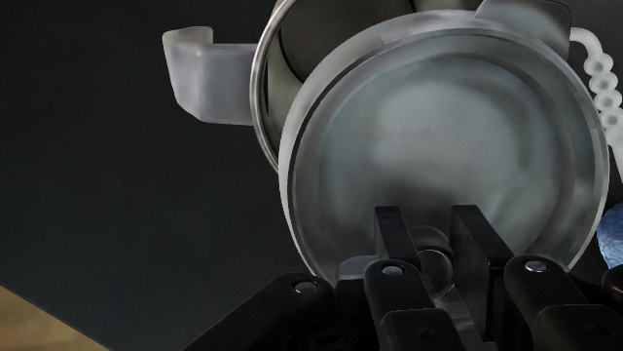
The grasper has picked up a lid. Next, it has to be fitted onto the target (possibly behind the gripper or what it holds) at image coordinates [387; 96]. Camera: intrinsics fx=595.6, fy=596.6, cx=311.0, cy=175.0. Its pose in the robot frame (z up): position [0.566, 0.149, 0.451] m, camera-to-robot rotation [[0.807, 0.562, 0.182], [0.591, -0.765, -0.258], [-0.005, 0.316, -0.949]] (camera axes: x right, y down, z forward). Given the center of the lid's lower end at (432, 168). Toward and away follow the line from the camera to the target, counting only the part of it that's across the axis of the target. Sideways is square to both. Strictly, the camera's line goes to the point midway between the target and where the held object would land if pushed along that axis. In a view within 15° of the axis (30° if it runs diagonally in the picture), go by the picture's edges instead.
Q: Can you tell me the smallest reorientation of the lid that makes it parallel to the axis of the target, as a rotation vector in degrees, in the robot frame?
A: [1, 0, 0]
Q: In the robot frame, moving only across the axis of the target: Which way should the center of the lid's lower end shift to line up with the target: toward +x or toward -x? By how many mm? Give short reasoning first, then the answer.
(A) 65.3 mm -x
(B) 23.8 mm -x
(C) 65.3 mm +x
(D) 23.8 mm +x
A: Move to the right ≈ -0.3 mm, along [0.36, 0.93, 0.00]
Move away from the viewer ≈ -25.5 mm, along [0.93, -0.36, 0.00]
x: -0.3 × 0.36 + -25.5 × 0.93 = -23.8 mm
So: B
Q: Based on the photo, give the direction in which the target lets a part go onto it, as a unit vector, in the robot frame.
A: [0.00, 0.00, -1.00]
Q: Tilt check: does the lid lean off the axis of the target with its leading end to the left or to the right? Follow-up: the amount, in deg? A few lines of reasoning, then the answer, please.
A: Leading end at (432, 168)
20 mm back along its center line: (447, 190)
If it were straight, that would be at (446, 191)
The difference has a component of 1.1 px to the right
At about 3.73 px/mm, that's 1.1 / 3.73 = 0.3 mm
Its tail end leans asin(0.3 / 20) = 1° that way, so its leading end points to the left
So: 1° left
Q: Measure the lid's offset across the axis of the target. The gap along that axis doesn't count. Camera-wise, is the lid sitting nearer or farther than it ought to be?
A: farther
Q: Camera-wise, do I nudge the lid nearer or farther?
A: nearer
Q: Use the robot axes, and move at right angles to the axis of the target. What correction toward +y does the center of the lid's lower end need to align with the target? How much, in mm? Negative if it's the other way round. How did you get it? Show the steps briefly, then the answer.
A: Move to the right ≈ -0.3 mm, along [0.36, 0.93, 0.00]
Move away from the viewer ≈ -25.5 mm, along [0.93, -0.36, 0.00]
y: -0.3 × 0.93 + -25.5 × -0.36 = 8.9 mm
So: 8.9
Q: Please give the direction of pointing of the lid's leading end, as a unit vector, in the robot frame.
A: [0.00, -0.01, -1.00]
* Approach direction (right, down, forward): [0.01, -0.32, 0.95]
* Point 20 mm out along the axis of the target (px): (396, 110)
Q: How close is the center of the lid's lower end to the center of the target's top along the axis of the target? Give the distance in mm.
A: Can't tell exactly when looking along the axis: roughly 0 to 18 mm. A side view would help.
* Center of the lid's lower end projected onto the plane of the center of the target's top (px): (429, 164)
